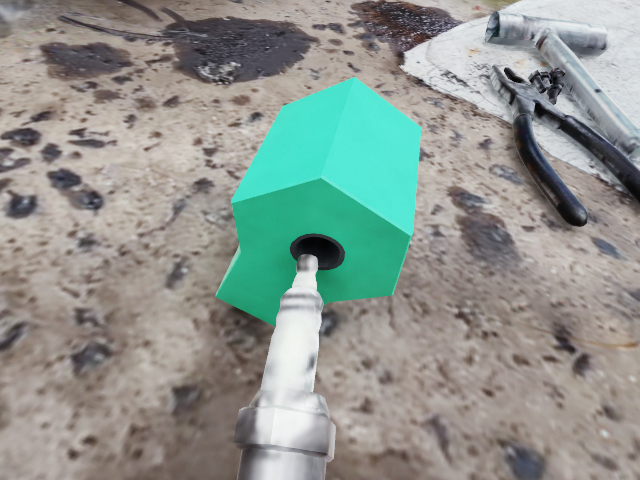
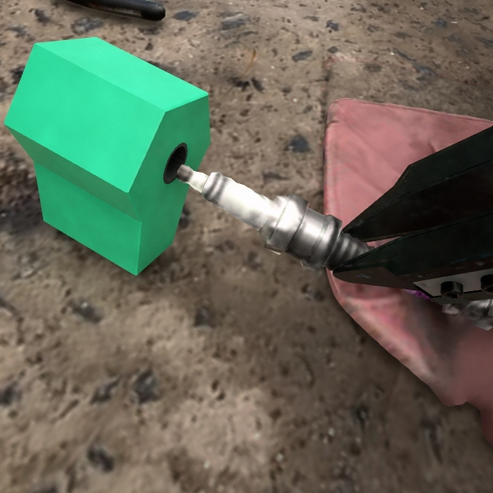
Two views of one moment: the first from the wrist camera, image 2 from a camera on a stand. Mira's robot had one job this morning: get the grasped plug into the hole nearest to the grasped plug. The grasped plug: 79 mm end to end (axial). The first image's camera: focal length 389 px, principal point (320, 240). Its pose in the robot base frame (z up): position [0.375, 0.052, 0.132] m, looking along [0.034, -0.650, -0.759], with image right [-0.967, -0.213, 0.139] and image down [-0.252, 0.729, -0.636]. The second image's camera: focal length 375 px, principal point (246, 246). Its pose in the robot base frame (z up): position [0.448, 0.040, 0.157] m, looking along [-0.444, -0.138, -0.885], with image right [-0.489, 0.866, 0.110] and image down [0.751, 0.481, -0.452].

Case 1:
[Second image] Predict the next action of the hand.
Swing the grasped plug's rear end 9.7° nearer to the camera, pivoting on its leading end. Shift the grasped plug 1.8 mm toward the top of the picture and 0.7 mm further from the camera. Then slide it straight in.
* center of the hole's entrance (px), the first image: (317, 252)
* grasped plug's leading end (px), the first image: (308, 259)
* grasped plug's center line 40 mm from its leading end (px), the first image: (282, 420)
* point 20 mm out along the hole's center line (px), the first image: (299, 315)
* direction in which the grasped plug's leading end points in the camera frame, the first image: [0.12, -0.83, 0.55]
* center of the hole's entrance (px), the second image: (175, 163)
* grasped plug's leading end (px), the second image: (179, 171)
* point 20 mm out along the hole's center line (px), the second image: (223, 189)
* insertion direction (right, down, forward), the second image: [-0.87, -0.48, 0.14]
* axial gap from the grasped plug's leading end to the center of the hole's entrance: 2.7 mm
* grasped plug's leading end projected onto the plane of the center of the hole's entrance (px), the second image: (172, 167)
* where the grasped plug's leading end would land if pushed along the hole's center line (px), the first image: (310, 251)
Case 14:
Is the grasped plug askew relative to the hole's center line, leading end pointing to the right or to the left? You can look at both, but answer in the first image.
left
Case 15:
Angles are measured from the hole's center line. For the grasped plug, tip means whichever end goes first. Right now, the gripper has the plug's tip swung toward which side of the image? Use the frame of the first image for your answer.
Left
